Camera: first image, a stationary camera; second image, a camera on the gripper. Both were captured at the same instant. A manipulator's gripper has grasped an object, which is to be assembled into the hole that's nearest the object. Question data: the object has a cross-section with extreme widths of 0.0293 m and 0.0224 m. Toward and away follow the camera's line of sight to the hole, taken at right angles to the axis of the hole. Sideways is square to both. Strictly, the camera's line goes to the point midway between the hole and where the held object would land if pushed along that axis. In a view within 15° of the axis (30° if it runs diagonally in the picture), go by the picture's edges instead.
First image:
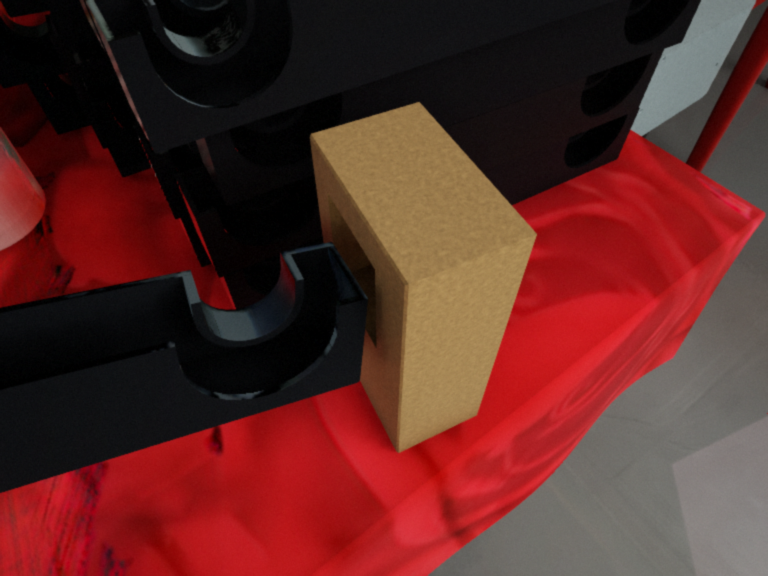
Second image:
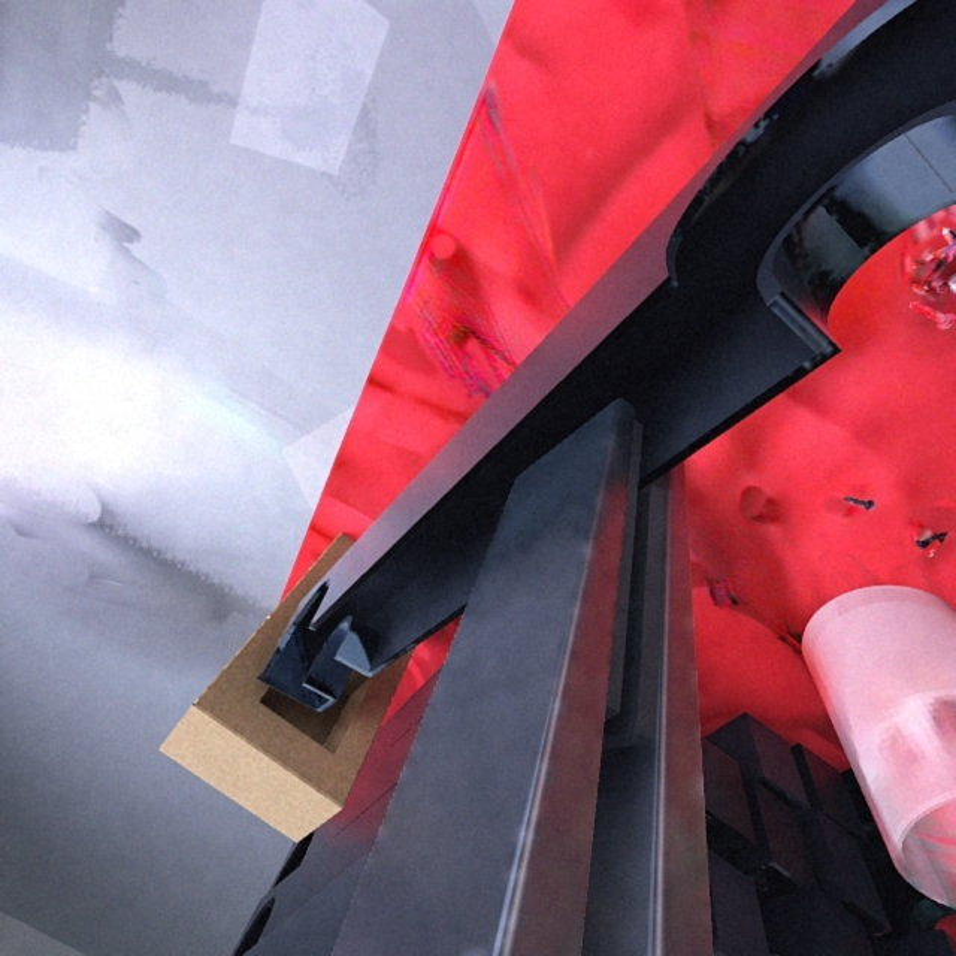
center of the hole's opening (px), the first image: (353, 274)
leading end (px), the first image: (346, 313)
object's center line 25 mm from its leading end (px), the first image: (248, 337)
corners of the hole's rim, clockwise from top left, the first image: (327, 192), (375, 269), (376, 349), (336, 277)
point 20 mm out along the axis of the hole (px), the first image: (282, 300)
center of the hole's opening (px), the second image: (324, 683)
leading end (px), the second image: (310, 654)
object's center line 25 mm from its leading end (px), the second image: (342, 625)
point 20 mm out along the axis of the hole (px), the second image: (353, 654)
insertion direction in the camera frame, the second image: [-0.60, 0.65, 0.47]
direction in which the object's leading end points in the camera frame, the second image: [-0.58, 0.55, 0.61]
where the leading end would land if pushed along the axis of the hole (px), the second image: (301, 663)
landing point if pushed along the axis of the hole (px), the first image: (369, 303)
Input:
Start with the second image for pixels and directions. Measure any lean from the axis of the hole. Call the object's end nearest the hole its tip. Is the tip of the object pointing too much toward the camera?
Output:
No
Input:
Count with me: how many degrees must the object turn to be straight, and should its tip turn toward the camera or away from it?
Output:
9 degrees, toward the camera.
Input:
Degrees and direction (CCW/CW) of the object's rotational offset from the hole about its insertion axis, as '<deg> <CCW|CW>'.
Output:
8 CCW
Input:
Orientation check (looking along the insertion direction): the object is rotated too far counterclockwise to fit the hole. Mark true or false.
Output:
True
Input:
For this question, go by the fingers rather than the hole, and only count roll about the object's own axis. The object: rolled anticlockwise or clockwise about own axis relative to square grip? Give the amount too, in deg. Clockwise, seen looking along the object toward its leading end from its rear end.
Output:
1° clockwise
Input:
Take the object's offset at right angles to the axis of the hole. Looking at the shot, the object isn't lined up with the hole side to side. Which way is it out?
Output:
Left
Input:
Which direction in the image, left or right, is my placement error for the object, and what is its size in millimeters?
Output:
Left, 10.1 mm
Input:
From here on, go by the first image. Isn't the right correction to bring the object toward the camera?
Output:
No
